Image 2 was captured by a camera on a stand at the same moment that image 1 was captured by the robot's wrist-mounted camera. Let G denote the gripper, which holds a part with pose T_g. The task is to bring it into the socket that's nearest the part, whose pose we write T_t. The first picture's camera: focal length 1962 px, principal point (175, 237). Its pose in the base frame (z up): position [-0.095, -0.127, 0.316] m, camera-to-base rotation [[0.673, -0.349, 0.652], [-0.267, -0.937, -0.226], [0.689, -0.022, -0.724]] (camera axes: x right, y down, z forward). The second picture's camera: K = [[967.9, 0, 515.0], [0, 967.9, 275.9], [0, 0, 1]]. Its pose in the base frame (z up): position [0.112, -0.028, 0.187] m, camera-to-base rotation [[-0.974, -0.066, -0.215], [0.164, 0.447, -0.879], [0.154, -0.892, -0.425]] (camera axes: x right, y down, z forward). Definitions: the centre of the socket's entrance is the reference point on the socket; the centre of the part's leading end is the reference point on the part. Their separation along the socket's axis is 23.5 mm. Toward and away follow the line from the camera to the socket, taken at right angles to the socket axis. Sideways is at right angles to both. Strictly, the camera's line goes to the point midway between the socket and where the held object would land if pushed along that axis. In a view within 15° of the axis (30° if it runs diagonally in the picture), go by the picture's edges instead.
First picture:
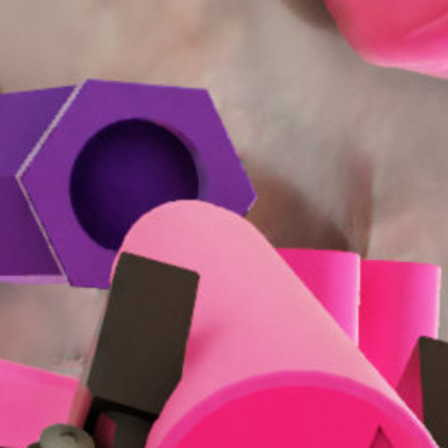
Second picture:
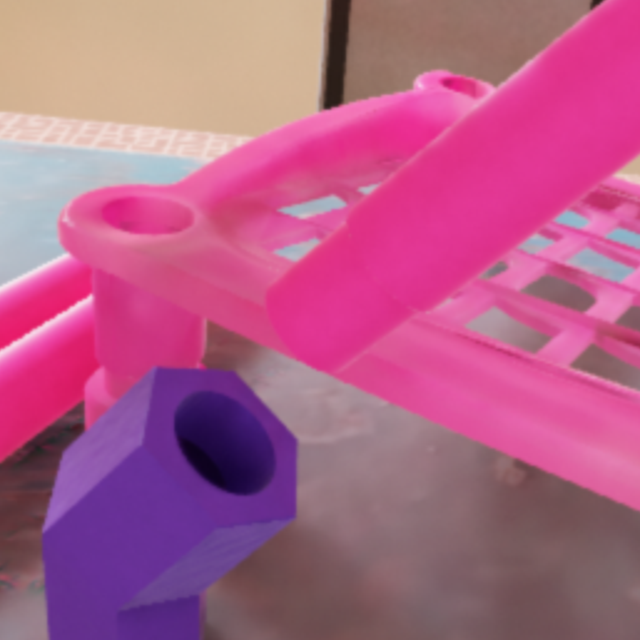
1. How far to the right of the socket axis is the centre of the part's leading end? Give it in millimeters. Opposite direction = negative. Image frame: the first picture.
6

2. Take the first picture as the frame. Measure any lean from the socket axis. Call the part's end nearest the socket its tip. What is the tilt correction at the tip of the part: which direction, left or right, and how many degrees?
Left, 4°

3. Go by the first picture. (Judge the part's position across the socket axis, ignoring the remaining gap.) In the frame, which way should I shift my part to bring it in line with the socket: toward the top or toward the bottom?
top

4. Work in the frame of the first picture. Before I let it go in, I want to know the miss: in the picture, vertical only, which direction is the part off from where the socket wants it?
Down

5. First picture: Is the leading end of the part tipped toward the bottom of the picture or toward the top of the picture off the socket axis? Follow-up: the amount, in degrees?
up, 4°

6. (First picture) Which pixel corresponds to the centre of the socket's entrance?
(139, 187)

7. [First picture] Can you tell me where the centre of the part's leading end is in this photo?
(187, 269)

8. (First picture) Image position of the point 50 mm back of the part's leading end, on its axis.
(205, 314)

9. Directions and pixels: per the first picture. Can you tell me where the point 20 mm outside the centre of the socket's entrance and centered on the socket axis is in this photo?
(150, 190)

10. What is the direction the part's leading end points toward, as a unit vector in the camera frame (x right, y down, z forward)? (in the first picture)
[-0.04, -0.11, 0.99]

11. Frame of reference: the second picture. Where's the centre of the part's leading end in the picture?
(305, 328)

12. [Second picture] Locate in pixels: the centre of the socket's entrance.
(226, 441)

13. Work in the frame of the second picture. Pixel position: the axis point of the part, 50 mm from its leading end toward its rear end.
(493, 180)

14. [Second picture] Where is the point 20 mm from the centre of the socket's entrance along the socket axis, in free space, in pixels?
(291, 385)

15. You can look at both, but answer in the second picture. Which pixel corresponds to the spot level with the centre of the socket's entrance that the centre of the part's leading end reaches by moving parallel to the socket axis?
(233, 392)

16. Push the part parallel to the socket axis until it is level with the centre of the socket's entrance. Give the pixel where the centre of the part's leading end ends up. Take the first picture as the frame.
(172, 261)

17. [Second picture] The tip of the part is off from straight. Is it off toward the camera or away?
toward

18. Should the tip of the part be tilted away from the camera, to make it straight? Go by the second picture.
Yes
